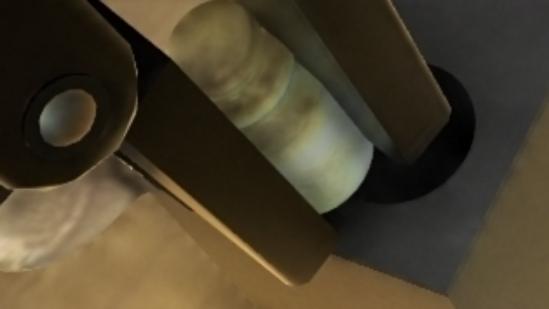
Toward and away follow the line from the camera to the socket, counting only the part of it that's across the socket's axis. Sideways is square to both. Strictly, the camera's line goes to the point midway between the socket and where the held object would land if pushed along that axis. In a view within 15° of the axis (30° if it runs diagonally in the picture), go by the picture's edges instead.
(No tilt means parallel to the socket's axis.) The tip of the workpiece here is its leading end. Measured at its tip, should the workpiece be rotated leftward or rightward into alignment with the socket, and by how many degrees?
Leftward, 6.1°

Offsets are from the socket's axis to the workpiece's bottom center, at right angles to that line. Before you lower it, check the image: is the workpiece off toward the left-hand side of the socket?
Yes
